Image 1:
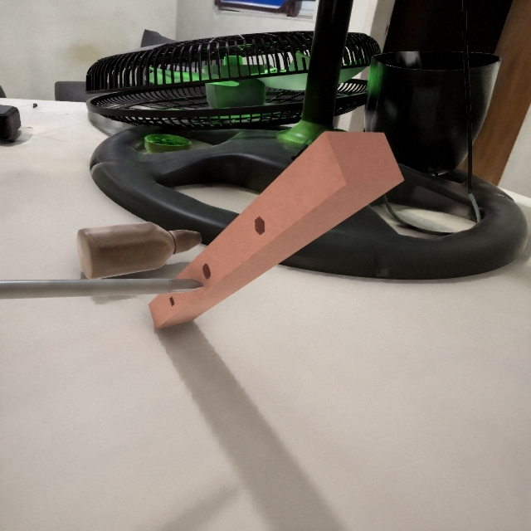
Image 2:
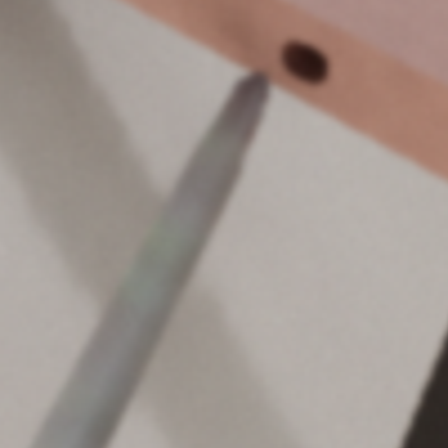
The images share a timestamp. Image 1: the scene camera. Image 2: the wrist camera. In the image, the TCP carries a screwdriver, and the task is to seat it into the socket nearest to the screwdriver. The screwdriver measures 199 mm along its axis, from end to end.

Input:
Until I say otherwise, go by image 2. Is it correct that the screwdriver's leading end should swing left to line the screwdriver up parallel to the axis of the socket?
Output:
No
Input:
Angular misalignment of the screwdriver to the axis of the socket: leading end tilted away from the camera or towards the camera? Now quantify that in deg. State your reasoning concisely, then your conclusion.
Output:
Leading end at [262, 75]
30 mm back along its center line: [172, 248]
If it were straight, that would be at [136, 256]
The difference has a component of 24.4 px towards the camera
At about 5.01 px/mm, that's 24.4 / 5.01 = 4.9 mm
Its back end leans asin(4.9 / 30) = 9° that way, so its leading end points away from the camera
Answer: 9° away
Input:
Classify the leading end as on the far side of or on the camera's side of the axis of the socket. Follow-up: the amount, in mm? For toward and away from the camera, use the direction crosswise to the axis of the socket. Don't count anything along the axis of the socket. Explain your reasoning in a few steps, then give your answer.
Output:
Image 2: leading end at [262, 75], socket at [304, 62]
Image 1: leading end at [202, 285], socket at [206, 271]
Let g be the gap along the axis, d the offset away from image 2's camera, and s the offset to the right in image 2
s ≈ -3.3 mm
In image 2 it looks 4.3 mm out along the axis: 0.75 g + 0.66 d + 0.01 s = 4.3
In image 1 it looks 5.2 mm across the axis (down is positive): 1.0 d - 0.06 s = 5.2
Solving: g = 1.4 mm, d = 5.0 mm
Answer: 5.0 mm to the far side
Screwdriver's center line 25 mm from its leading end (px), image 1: [142, 286]
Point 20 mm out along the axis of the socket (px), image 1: [158, 280]
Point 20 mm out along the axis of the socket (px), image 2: [228, 177]
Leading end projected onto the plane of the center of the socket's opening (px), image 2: [267, 68]
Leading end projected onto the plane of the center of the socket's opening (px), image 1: [205, 284]
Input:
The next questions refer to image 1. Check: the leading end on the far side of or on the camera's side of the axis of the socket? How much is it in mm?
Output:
3.1 mm to the far side
